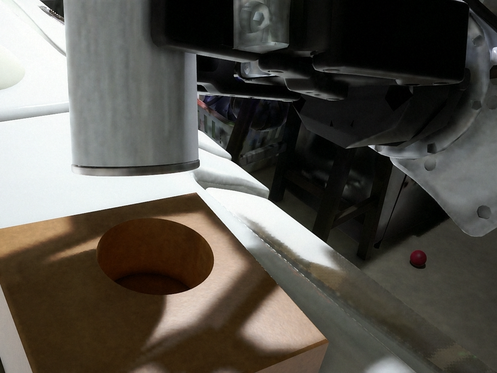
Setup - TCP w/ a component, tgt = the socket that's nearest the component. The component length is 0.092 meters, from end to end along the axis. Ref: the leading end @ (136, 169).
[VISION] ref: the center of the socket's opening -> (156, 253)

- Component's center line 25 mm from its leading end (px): (132, 90)
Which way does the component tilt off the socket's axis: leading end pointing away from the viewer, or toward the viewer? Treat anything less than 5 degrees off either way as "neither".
Toward
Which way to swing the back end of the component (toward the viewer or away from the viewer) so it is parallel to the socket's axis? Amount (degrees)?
25 degrees toward
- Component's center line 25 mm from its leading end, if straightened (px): (142, 98)
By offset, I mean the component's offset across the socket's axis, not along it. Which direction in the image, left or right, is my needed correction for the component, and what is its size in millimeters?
Right, 9 mm
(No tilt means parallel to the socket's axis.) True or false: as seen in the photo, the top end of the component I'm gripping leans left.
True
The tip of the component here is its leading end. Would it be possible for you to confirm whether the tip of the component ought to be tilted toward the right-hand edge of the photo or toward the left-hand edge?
It ought to be tilted toward the left-hand edge.
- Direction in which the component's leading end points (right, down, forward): [0.02, 0.99, 0.14]
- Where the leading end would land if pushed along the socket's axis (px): (129, 252)
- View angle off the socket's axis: 51 degrees
